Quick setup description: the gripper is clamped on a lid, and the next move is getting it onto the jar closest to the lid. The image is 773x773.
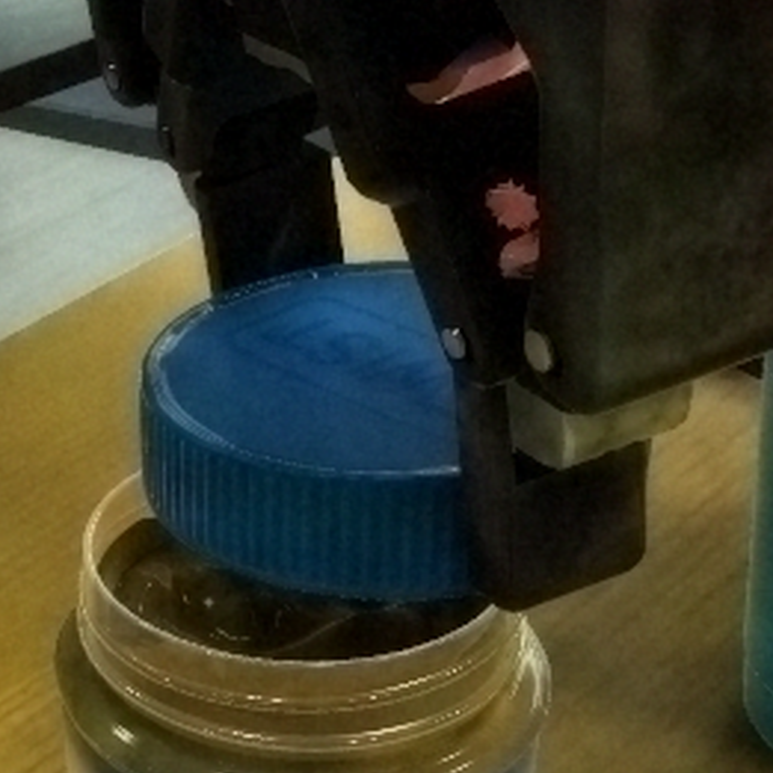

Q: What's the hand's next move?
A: Shift the lid 12.2 mm to the left and 13.8 mm toward the viewer. Then guide it straight on.
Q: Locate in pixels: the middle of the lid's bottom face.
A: [380, 467]
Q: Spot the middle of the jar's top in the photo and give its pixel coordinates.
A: [293, 538]
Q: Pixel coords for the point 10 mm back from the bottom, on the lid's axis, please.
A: [382, 411]
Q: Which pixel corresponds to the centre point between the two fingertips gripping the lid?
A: [409, 489]
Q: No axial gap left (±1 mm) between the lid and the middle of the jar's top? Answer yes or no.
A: no
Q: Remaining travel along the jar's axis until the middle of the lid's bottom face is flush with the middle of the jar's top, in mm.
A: 4.8 mm
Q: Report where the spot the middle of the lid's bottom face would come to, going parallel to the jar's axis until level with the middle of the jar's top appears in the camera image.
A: [379, 493]
